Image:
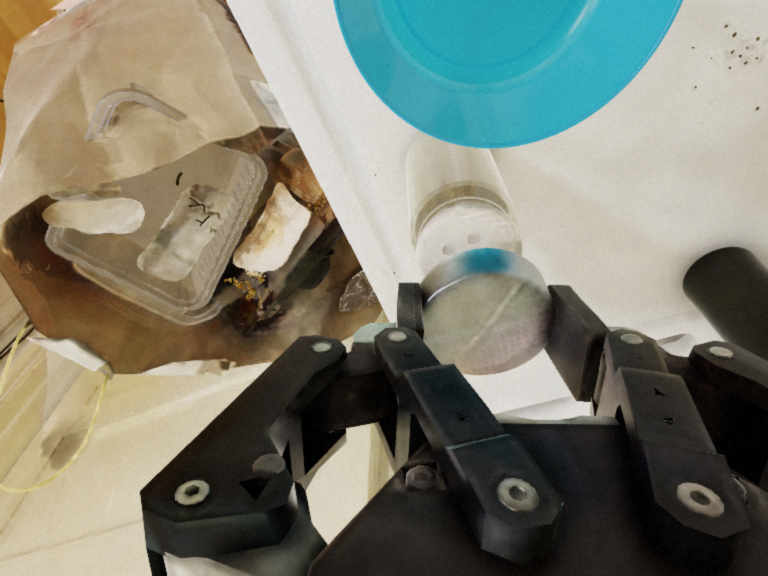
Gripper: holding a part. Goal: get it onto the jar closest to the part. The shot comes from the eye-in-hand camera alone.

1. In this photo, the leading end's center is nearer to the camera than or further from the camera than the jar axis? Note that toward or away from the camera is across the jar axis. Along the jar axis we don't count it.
Further
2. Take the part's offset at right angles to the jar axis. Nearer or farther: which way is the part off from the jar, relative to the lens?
Farther
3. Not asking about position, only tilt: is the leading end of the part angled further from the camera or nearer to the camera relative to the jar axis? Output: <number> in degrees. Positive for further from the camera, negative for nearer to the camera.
-1.0
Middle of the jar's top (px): (469, 257)
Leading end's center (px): (479, 301)
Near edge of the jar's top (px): (458, 211)
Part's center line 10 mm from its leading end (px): (483, 320)
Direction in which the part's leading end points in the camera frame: [0.02, -0.61, 0.79]
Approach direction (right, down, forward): [0.01, -0.59, 0.80]
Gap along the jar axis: 18.0 mm
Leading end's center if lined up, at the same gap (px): (476, 286)
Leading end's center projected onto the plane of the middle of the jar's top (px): (472, 271)
